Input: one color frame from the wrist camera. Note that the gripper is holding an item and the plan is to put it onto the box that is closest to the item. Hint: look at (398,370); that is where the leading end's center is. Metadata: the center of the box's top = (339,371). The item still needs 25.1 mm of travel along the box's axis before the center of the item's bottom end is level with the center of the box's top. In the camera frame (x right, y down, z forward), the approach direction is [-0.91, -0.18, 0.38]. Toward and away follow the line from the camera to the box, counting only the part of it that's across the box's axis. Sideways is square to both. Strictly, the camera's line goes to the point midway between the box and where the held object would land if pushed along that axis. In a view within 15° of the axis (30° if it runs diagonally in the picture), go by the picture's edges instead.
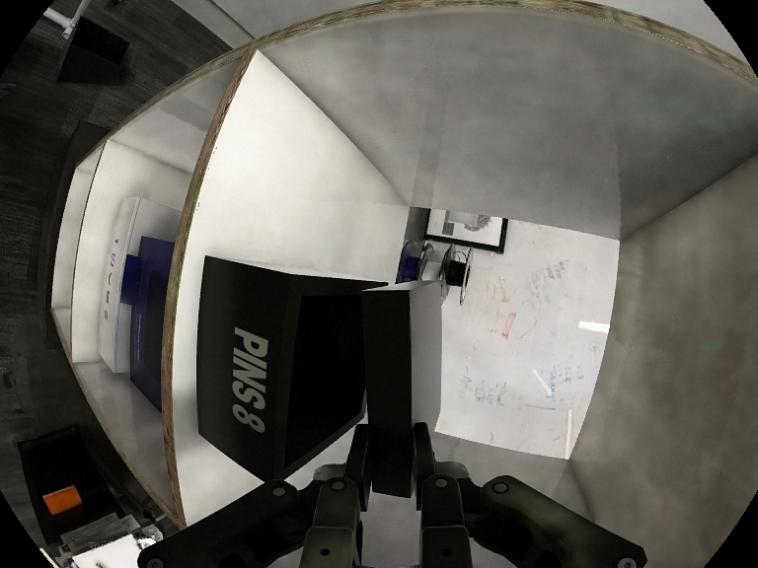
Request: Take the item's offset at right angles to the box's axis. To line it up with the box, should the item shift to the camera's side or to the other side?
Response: the camera's side
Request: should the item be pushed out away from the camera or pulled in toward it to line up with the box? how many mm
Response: pulled in toward the camera, 22 mm
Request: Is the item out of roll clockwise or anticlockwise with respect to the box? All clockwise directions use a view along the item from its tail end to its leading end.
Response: Anticlockwise
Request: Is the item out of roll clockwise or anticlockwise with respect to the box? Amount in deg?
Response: 4 degrees anticlockwise
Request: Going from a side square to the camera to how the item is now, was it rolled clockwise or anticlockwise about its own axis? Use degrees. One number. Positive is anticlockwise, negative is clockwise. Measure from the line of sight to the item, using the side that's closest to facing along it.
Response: 20
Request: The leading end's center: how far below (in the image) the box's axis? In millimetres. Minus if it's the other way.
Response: -11
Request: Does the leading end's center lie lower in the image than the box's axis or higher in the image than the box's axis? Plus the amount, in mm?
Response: 11 mm higher
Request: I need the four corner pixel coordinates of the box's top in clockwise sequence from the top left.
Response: (291,273), (388,281), (363,417), (273,489)
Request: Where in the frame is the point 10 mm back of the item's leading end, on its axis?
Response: (415,371)
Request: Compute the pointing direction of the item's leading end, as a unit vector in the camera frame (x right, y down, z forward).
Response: [-0.94, 0.02, 0.33]
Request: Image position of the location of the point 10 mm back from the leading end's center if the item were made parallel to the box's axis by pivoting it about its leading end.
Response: (415,375)
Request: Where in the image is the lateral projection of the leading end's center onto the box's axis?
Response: (382,386)
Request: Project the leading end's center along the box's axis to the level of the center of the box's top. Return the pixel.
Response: (359,359)
